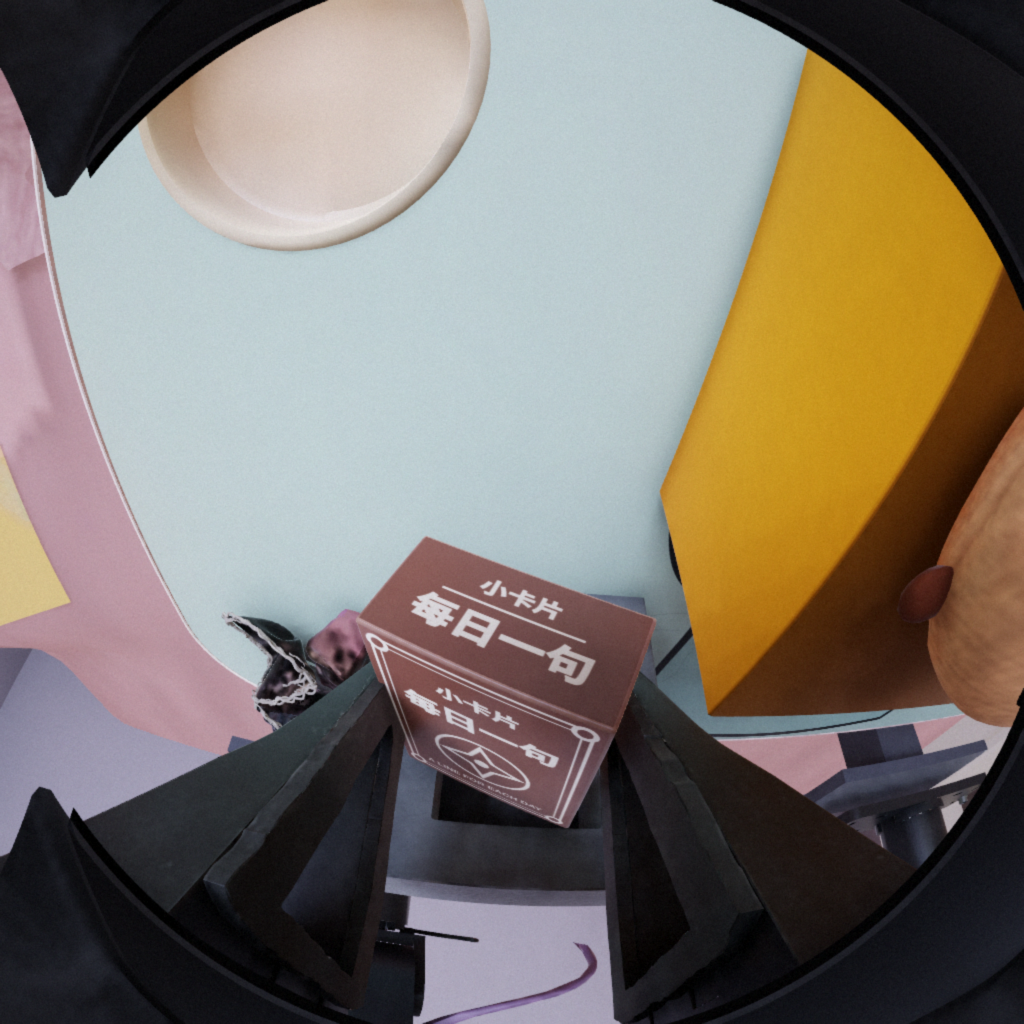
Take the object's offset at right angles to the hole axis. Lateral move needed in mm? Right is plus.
5.1 mm
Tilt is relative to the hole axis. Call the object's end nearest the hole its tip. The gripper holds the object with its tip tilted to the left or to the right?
The tip is tilted to the right.
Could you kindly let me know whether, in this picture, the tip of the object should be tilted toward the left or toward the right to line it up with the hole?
The tip should be tilted toward the left.
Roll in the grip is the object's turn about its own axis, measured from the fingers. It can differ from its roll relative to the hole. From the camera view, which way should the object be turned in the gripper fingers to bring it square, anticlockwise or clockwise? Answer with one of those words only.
anticlockwise
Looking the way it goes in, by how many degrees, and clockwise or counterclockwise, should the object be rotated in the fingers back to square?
It should be rotated 23.5° counterclockwise back to square.
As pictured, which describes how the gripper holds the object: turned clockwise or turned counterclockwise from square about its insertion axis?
It's held turned clockwise from square.
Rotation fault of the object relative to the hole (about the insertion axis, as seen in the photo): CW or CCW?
CW
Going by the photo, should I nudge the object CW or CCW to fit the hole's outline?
Nudge it 22.9° CCW.
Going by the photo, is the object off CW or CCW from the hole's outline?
It's off 22.9° CW.
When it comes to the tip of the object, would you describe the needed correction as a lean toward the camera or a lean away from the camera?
Toward
